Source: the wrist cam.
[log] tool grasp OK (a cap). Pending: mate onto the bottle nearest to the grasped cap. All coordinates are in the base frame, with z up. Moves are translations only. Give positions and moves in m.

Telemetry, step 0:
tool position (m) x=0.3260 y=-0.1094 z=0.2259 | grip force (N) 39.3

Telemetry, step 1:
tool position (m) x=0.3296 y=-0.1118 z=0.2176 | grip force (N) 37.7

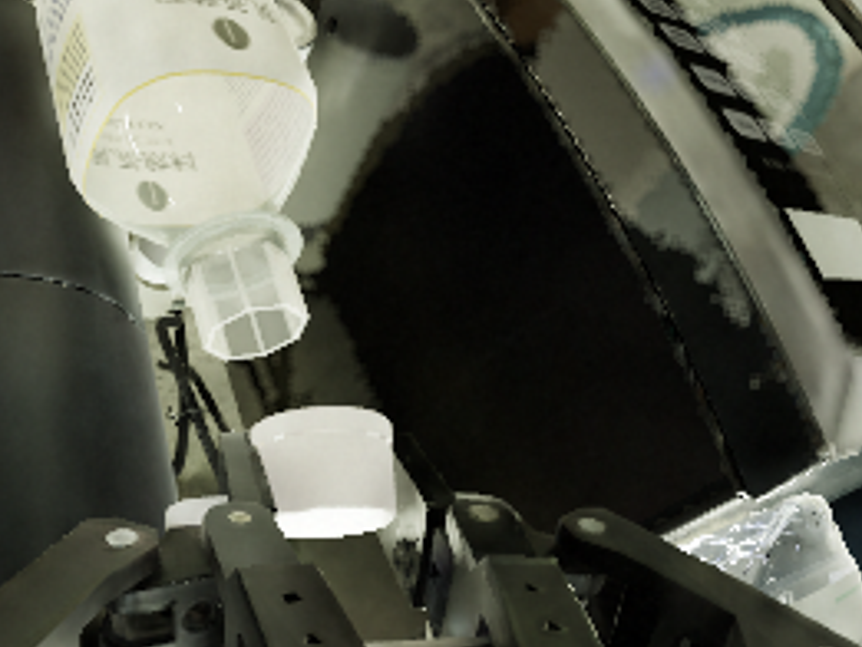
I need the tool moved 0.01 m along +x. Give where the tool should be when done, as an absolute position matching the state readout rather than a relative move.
x=0.3396 y=-0.1118 z=0.2176
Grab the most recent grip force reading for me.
37.7 N
